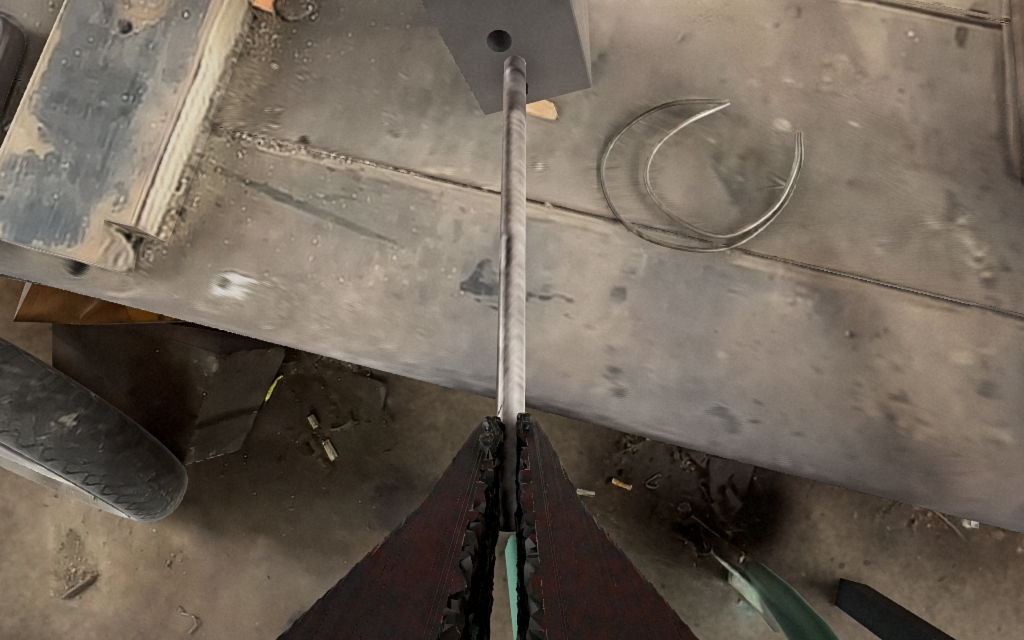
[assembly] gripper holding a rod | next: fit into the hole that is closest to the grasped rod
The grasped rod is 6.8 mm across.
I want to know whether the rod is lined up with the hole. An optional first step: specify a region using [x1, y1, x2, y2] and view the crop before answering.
[440, 0, 630, 190]
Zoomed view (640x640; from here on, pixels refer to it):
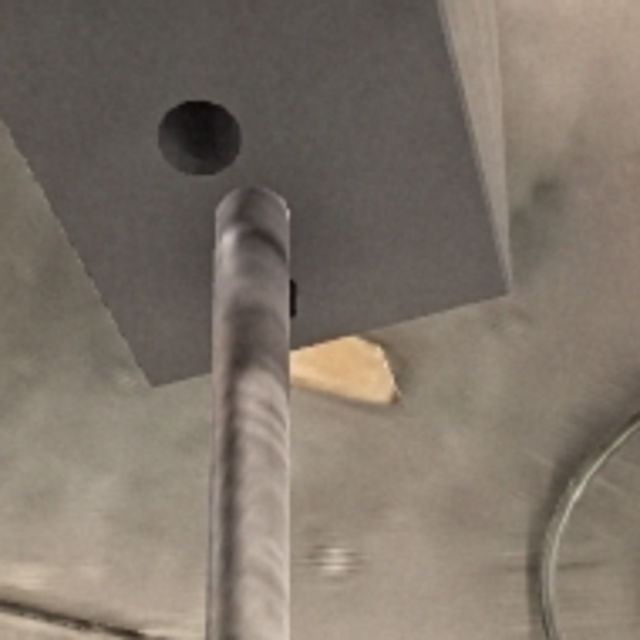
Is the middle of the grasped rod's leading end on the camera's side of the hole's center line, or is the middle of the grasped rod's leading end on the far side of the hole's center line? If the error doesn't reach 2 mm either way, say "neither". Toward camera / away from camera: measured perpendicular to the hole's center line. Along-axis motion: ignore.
camera's side
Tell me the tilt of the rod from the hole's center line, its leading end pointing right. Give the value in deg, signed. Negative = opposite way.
0.1
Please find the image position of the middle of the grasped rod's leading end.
[252, 218]
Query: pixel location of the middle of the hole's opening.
[199, 139]
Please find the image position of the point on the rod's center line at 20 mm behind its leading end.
[250, 391]
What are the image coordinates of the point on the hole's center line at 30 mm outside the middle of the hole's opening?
[192, 388]
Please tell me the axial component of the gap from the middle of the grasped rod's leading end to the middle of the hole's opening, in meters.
0.0152
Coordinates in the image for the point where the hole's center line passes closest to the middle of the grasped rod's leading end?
[196, 260]
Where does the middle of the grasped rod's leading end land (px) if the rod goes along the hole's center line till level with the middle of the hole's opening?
[254, 94]
